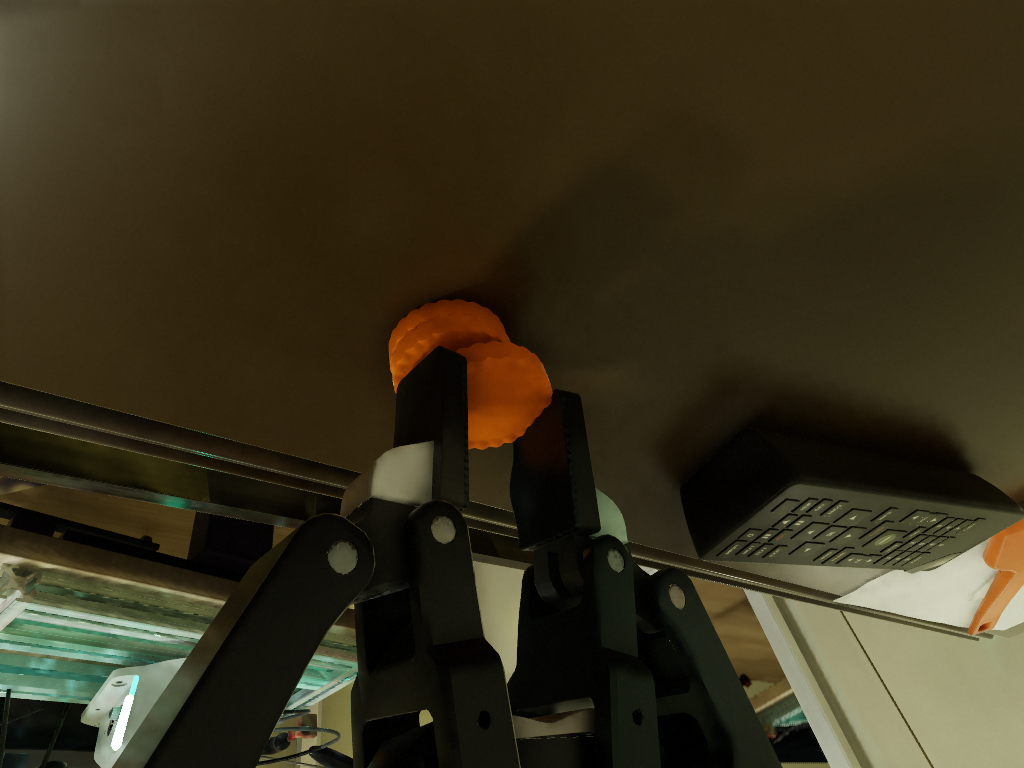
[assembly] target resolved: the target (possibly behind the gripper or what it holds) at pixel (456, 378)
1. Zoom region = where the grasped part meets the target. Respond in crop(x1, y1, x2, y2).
crop(270, 240, 610, 580)
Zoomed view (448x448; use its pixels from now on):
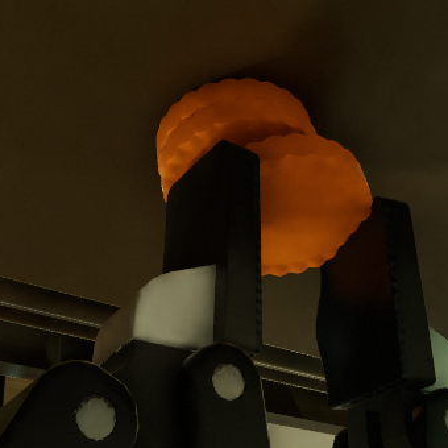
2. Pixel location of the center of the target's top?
[245, 182]
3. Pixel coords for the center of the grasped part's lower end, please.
[283, 196]
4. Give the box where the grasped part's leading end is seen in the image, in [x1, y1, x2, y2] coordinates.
[201, 131, 363, 252]
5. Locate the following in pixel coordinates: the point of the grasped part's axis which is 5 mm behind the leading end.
[288, 214]
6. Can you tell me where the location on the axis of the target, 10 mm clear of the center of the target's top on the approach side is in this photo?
[252, 220]
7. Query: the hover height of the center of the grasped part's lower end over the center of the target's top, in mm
4 mm
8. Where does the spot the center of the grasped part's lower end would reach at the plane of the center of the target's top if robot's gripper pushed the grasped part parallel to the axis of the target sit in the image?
[280, 182]
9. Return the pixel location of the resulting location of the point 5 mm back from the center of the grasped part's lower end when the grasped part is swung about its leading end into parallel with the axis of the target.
[287, 215]
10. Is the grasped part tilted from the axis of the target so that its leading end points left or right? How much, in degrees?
left, 2°
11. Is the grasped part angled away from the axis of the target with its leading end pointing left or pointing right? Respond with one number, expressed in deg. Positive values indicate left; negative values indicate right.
2
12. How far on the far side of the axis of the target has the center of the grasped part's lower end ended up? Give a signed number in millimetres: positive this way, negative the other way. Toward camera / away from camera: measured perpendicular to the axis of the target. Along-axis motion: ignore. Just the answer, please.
2
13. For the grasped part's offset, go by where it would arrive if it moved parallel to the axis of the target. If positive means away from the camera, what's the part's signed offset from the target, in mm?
+2 mm
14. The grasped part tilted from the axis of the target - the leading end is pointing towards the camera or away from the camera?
away
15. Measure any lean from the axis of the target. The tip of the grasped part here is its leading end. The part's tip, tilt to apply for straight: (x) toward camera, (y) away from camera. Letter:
x
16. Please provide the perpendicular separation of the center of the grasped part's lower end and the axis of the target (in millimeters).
7 mm
